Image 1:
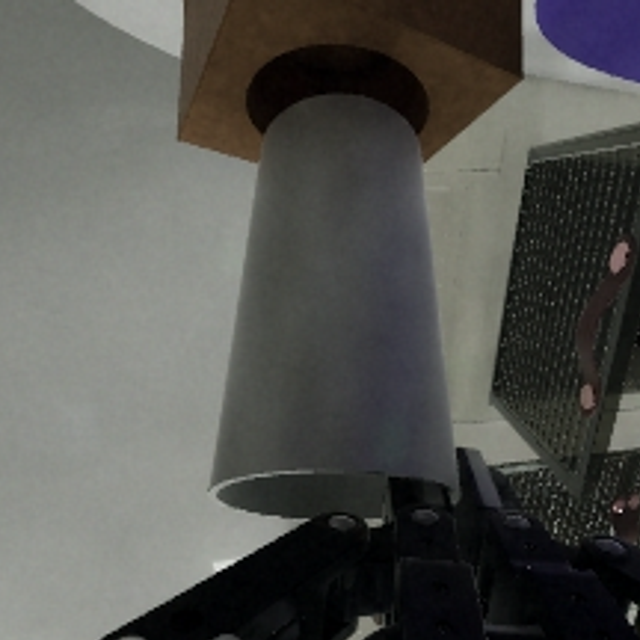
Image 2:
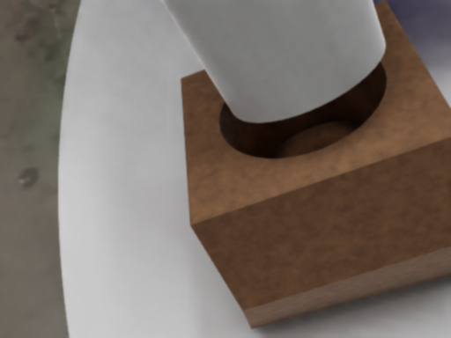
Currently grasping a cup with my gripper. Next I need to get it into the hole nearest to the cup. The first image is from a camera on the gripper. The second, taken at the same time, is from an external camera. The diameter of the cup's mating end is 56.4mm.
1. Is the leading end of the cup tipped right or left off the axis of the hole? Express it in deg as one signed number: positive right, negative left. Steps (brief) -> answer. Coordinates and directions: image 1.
Leading end at (341, 161)
50 mm back along its center line: (339, 295)
If it were straight, that would be at (337, 310)
The difference has a component of 1.2 px right
At about 3.25 px/mm, that's 1.2 / 3.25 = 0.4 mm
Its rear end leans asin(0.4 / 50) = 0° that way
Final answer: 0

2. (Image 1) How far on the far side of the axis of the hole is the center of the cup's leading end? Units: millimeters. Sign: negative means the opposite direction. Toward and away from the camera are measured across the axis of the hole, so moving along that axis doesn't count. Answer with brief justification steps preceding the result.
Image 1: leading end at (341, 161), hole at (337, 113)
Image 2: leading end at (305, 73), hole at (299, 97)
Let g be the gap along the axis, d the offset away from image 1's camera, and s the offset to the right in image 1
s ≈ 1.5 mm
In image 1 it looks 13.9 mm out along the axis: 0.82 g + 0.57 d = 13.9
In image 2 it looks 6.2 mm out along the axis: 0.81 g - 0.54 d + 0.23 s = 6.2
Solving: g = 12.0 mm, d = 7.1 mm
Final answer: 7.1

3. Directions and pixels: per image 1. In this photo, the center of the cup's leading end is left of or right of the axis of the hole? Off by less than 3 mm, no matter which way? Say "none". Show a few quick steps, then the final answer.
Leading end at (341, 161), hole at (337, 113)
Gap along the axis ≈ 11.9 mm
Pushed straight in, it lands at (342, 127)
Its miss has a component of 4.8 px right
Scale that way ≈ 3.1 px/mm
Offset = 4.8 / 3.1 = 1.5 mm
Final answer: none

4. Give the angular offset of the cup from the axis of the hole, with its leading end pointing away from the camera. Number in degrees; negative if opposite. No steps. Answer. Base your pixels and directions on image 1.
12
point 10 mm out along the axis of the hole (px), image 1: (337, 142)
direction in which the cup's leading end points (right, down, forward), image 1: [0.01, -0.95, 0.32]
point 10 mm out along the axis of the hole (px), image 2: (290, 73)
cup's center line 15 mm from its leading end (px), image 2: (286, 32)
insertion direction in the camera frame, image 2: [0.36, 0.69, 0.63]
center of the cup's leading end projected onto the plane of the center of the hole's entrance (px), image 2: (315, 102)

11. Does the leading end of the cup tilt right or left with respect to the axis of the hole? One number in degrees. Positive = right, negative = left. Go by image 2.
4

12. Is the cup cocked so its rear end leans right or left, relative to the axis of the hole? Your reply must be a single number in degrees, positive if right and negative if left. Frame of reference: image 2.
-4
